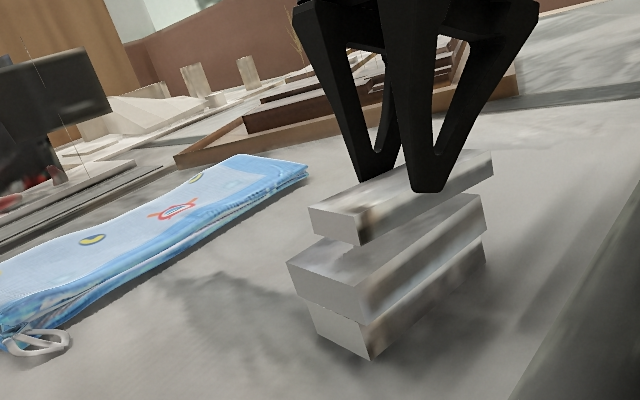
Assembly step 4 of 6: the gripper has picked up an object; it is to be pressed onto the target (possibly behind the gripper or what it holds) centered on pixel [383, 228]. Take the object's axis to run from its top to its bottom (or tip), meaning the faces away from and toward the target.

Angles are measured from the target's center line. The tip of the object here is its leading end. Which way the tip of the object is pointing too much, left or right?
It points too much to the left.

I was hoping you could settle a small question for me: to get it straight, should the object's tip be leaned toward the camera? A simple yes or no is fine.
No

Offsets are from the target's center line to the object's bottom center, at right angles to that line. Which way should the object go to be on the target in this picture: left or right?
left
